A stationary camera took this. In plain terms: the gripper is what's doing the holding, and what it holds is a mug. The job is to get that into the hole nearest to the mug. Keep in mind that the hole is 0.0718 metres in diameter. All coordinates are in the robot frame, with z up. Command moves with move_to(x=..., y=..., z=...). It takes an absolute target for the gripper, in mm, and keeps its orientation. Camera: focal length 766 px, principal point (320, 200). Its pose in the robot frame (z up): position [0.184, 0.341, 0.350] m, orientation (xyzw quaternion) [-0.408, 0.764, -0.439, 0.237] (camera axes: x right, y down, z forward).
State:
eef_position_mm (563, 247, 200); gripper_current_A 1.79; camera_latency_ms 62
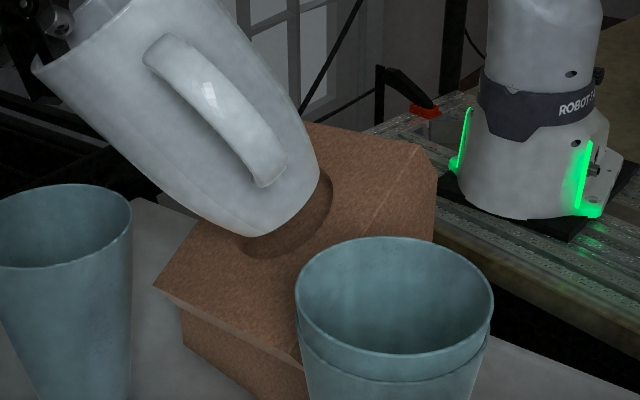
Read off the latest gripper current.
1.79 A
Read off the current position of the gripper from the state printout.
(563, 247, 200)
